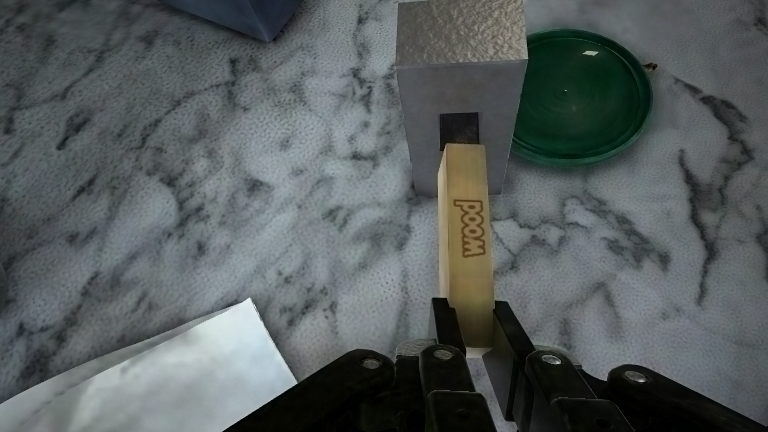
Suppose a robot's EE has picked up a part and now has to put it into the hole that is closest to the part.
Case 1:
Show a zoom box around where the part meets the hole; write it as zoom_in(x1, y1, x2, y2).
zoom_in(260, 72, 620, 432)
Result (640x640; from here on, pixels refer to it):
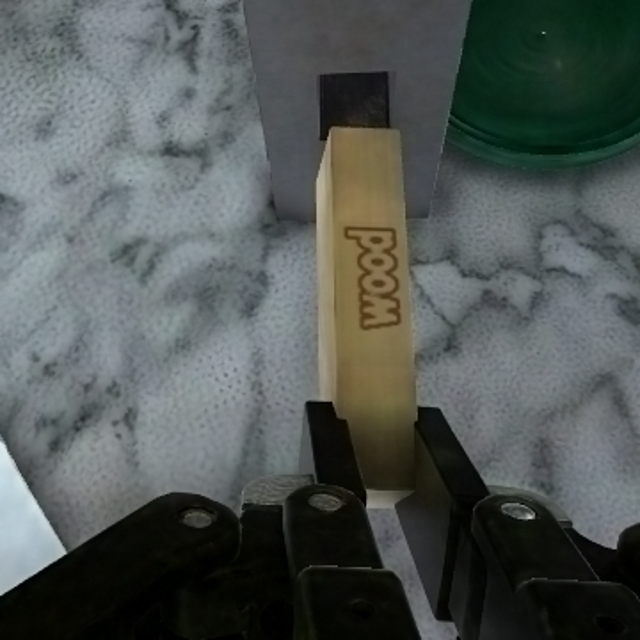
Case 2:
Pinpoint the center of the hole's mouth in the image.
(355, 108)
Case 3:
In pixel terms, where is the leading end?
(355, 156)
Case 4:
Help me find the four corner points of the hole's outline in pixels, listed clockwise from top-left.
(316, 74), (396, 71), (390, 139), (319, 141)
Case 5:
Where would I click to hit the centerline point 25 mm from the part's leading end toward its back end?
(359, 259)
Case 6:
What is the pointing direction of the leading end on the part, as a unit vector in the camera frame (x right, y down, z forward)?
[0.03, -0.92, 0.40]
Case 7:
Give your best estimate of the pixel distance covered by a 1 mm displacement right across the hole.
4.4
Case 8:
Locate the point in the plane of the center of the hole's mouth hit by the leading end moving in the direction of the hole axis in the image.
(354, 110)
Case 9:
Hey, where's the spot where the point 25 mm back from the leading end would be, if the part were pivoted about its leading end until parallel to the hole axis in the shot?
(357, 259)
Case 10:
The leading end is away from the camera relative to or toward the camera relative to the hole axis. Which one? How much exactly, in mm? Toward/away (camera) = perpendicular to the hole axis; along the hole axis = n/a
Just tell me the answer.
0.6 mm away
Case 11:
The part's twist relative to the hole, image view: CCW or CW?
CW
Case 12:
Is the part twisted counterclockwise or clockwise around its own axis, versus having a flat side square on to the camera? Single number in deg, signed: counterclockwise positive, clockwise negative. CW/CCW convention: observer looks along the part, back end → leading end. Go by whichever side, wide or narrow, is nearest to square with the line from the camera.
-11
